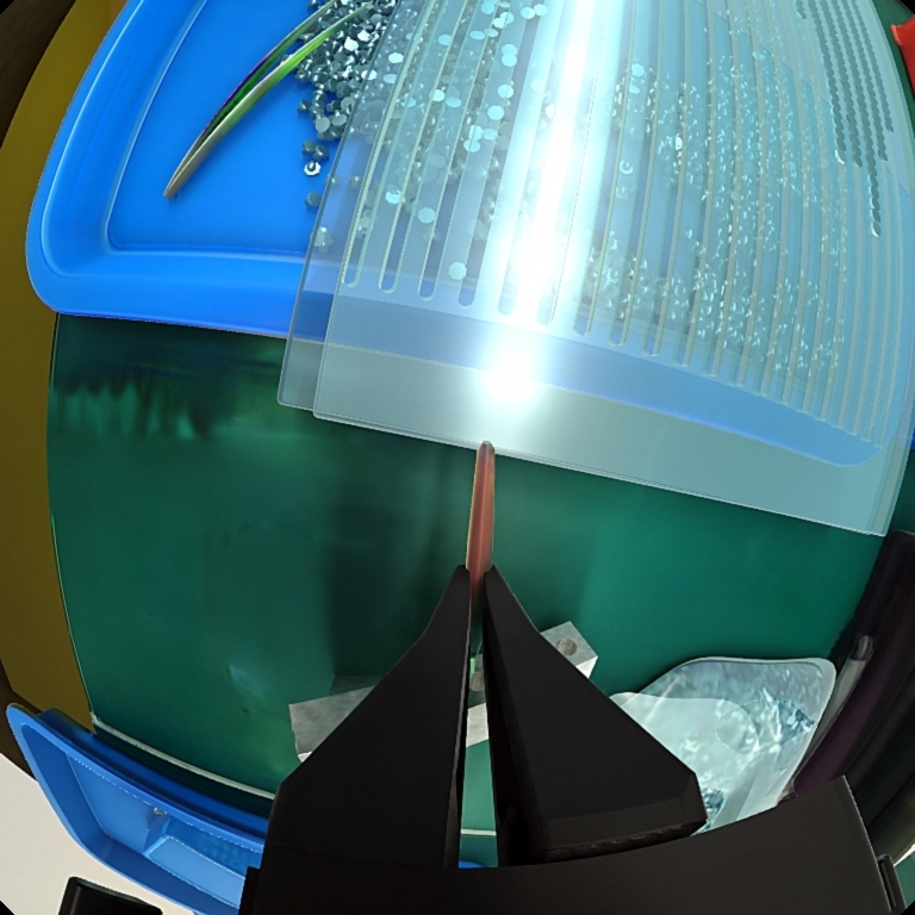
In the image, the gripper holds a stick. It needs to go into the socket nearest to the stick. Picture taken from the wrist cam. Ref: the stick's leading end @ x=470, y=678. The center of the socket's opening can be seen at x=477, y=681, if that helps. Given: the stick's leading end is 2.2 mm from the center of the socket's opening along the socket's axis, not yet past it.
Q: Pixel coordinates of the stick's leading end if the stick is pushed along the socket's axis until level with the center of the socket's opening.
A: x=470, y=681

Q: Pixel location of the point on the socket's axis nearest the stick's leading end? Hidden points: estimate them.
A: x=478, y=677

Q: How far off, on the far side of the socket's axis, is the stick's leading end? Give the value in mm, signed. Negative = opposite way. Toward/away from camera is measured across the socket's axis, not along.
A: -0.5

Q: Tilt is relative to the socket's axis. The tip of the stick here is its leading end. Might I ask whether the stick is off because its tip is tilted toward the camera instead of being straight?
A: Yes

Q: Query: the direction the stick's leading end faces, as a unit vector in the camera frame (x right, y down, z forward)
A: [-0.02, 0.89, 0.46]

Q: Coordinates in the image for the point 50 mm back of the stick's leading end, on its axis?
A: x=479, y=561

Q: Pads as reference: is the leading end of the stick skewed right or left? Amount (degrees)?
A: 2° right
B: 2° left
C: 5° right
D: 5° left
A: B

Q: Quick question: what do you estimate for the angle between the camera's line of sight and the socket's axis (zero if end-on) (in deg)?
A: 32°
